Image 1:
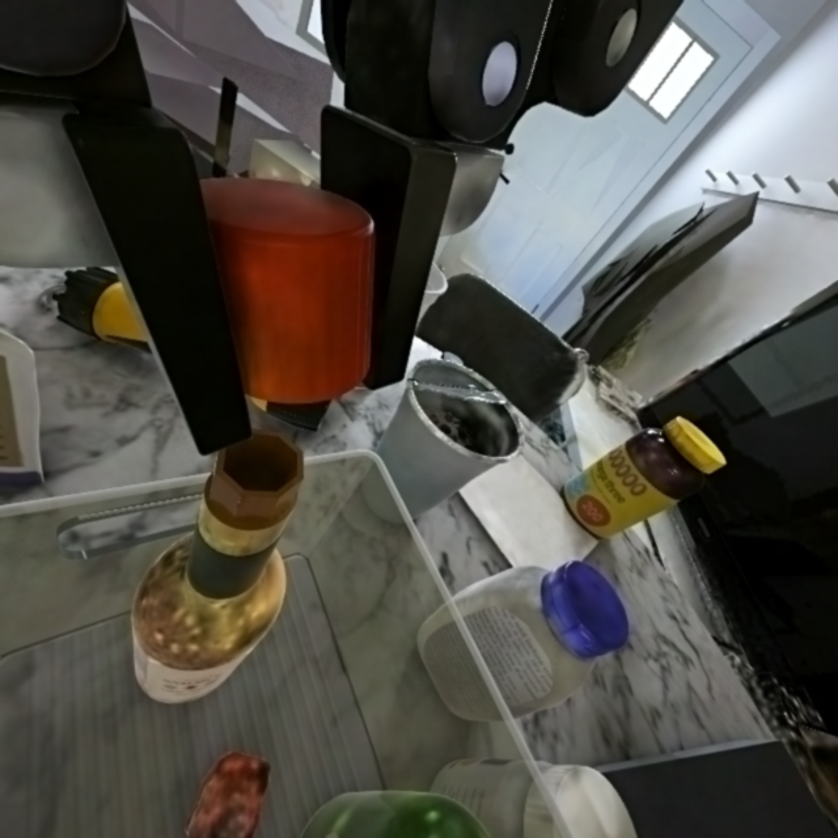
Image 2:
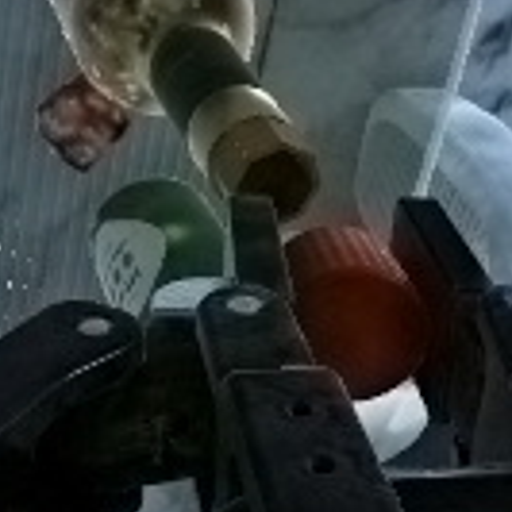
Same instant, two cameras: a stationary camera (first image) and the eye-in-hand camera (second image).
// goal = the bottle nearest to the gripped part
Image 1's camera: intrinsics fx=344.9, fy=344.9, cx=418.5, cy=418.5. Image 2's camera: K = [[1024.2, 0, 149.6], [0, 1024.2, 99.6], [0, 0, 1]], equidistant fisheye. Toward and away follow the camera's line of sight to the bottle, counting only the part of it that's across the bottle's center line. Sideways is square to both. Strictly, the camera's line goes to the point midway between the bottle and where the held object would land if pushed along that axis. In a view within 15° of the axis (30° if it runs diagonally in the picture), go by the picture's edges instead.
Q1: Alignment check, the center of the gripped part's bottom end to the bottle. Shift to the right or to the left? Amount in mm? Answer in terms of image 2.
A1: 2 mm right
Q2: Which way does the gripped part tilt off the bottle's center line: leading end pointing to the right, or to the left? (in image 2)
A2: Right
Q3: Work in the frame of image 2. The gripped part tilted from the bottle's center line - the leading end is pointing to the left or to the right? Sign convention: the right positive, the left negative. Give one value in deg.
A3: 5
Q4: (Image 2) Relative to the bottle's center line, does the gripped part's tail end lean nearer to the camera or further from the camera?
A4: Nearer
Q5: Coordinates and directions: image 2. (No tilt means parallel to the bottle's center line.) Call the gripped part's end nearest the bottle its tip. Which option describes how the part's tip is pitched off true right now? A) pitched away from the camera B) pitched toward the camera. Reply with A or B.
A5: A
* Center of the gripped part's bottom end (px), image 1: (295, 356)
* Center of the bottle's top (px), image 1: (262, 461)
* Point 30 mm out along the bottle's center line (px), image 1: (298, 361)
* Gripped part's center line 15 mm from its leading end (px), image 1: (290, 261)
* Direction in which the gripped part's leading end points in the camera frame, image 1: [-0.20, 0.70, 0.68]
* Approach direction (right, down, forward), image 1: [-0.48, 0.63, 0.61]
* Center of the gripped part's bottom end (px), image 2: (331, 288)
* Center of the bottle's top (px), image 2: (275, 187)
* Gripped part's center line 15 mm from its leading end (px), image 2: (348, 330)
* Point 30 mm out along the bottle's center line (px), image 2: (335, 276)
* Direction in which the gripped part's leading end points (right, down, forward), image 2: [-0.01, -0.25, 0.97]
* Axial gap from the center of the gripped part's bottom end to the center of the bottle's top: 32 mm
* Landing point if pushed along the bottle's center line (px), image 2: (267, 192)
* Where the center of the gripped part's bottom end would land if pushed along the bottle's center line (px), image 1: (257, 466)
